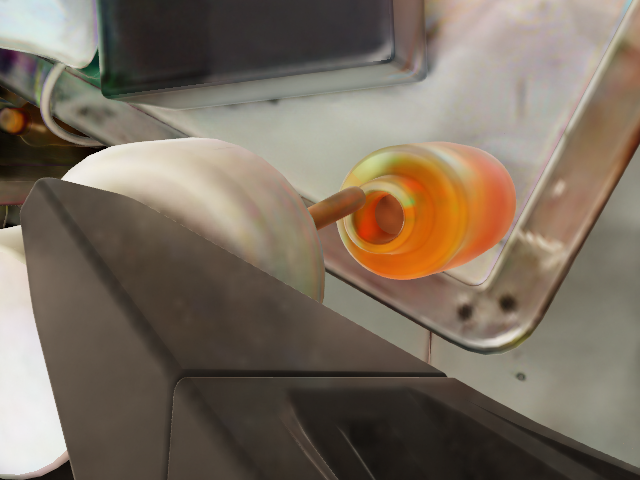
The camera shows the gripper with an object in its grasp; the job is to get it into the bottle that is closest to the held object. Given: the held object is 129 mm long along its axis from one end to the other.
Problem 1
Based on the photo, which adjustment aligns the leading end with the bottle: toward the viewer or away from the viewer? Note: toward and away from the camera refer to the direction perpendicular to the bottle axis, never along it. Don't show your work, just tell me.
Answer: Toward

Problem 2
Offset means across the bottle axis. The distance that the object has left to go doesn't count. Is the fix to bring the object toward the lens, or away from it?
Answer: Toward the lens, 4.2 mm.

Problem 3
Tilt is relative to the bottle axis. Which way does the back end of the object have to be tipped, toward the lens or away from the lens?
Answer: Away from the lens

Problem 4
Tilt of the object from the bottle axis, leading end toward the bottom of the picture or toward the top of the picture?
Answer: Up

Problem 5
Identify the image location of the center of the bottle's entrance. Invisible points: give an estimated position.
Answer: x=377, y=217

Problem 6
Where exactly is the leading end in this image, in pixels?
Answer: x=354, y=198

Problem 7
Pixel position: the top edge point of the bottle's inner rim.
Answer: x=373, y=190

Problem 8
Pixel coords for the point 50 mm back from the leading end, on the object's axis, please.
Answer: x=288, y=226

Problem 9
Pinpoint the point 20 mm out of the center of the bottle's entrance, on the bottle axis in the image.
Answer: x=350, y=222

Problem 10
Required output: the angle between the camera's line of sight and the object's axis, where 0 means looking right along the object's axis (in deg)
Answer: 17°

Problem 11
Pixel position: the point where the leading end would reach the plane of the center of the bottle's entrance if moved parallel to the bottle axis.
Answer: x=360, y=197
